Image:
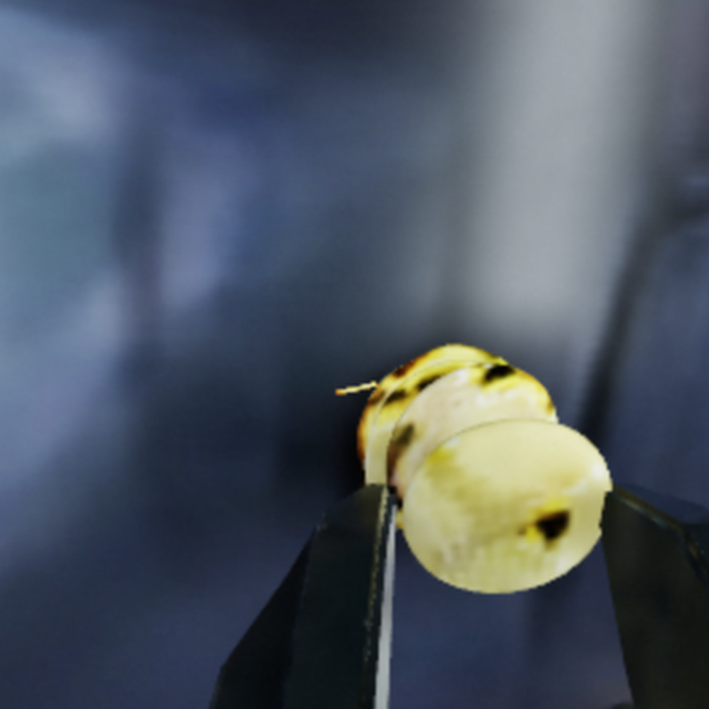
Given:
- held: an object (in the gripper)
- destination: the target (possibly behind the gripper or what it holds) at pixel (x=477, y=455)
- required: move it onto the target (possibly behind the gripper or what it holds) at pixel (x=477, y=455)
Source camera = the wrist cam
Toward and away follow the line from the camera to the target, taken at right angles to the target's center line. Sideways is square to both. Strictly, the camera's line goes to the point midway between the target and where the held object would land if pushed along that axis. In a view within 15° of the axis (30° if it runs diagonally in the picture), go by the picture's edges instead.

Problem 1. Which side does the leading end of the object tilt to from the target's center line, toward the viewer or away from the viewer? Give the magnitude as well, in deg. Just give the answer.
away, 3°

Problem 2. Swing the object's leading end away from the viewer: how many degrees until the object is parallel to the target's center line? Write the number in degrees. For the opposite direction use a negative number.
-3

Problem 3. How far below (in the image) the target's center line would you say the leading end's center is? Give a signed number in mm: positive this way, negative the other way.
3

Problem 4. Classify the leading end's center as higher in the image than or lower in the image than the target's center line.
lower

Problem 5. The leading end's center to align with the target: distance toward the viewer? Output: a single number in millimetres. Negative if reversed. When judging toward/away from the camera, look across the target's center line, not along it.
0
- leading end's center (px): (505, 503)
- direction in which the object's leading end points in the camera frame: [-0.12, -0.52, 0.85]
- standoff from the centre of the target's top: 16 mm
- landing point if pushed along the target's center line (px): (465, 466)
